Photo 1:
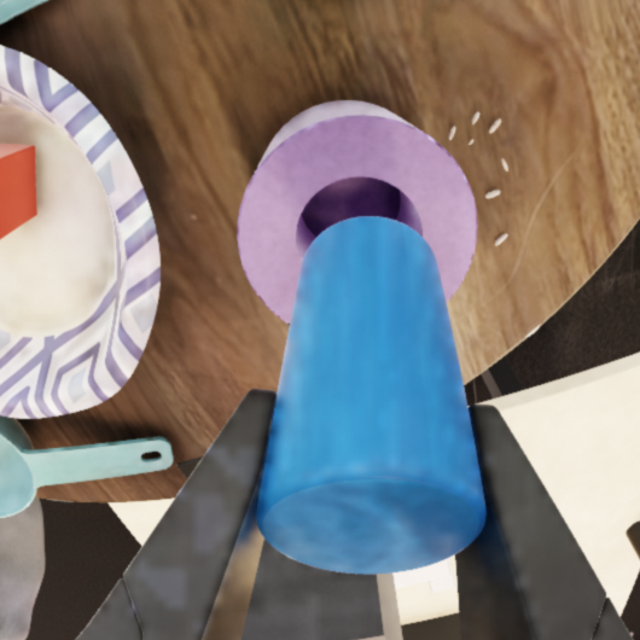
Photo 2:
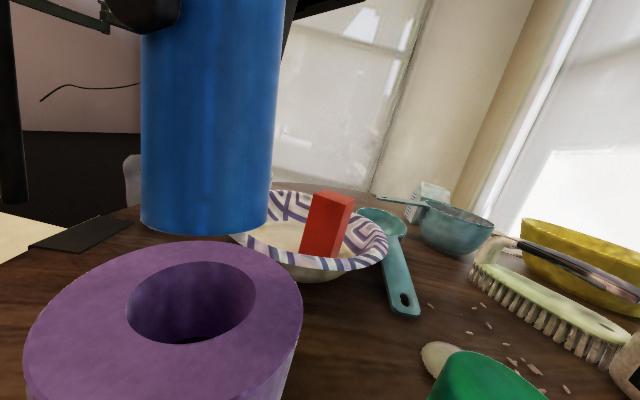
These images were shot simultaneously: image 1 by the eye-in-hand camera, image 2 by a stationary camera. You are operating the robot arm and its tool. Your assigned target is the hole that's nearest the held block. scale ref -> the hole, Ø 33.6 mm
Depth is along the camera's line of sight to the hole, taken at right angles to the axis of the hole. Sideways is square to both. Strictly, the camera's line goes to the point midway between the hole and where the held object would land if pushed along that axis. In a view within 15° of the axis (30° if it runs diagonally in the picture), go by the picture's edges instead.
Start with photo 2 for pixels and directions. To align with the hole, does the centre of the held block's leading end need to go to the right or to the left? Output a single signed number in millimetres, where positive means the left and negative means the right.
0
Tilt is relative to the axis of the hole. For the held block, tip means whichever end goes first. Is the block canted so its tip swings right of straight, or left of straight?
Right
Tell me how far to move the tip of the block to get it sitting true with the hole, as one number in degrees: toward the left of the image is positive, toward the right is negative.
5°
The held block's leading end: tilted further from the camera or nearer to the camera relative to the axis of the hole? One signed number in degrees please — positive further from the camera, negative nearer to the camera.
-10
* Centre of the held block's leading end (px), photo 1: (369, 275)
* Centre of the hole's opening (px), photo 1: (359, 238)
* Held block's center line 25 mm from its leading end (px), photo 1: (371, 354)
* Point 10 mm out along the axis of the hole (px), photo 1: (363, 252)
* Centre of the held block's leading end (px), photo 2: (210, 219)
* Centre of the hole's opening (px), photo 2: (199, 293)
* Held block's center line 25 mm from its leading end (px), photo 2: (214, 124)
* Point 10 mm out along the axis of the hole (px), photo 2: (202, 265)
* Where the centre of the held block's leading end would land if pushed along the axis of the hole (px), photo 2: (200, 293)
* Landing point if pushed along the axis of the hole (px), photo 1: (359, 237)
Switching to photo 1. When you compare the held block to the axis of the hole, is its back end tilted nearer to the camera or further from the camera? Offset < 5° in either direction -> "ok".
Further
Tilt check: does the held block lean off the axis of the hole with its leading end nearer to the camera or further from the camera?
Nearer
